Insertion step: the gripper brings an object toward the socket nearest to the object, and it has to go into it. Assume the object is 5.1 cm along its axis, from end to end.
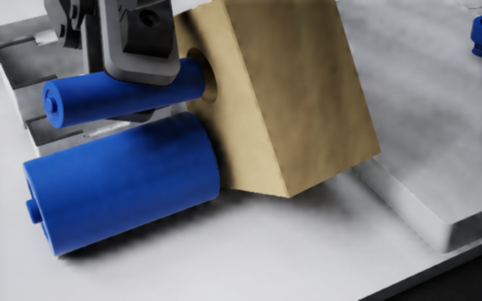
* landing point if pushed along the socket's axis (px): x=201, y=75
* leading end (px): x=194, y=77
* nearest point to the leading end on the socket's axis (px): x=194, y=78
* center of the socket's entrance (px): x=201, y=75
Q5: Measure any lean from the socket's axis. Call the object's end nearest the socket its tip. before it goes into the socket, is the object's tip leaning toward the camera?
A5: no
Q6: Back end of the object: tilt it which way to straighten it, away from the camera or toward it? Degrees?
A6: Away from the camera, 11°
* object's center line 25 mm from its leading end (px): x=127, y=90
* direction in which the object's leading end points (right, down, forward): [0.78, -0.22, 0.59]
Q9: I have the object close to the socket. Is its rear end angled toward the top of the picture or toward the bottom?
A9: Top
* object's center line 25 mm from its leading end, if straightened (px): x=126, y=103
